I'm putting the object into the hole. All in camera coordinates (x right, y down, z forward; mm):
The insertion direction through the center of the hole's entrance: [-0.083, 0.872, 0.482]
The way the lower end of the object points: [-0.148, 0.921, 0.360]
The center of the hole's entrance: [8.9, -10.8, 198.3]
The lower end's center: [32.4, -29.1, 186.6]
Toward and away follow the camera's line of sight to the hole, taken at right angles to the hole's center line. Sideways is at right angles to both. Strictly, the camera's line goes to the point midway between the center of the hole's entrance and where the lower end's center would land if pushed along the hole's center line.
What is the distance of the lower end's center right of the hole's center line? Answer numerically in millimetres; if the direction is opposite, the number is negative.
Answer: 21.5

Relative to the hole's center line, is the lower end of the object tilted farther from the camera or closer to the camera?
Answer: Closer

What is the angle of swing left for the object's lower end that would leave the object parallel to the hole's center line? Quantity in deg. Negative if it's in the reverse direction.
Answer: -3
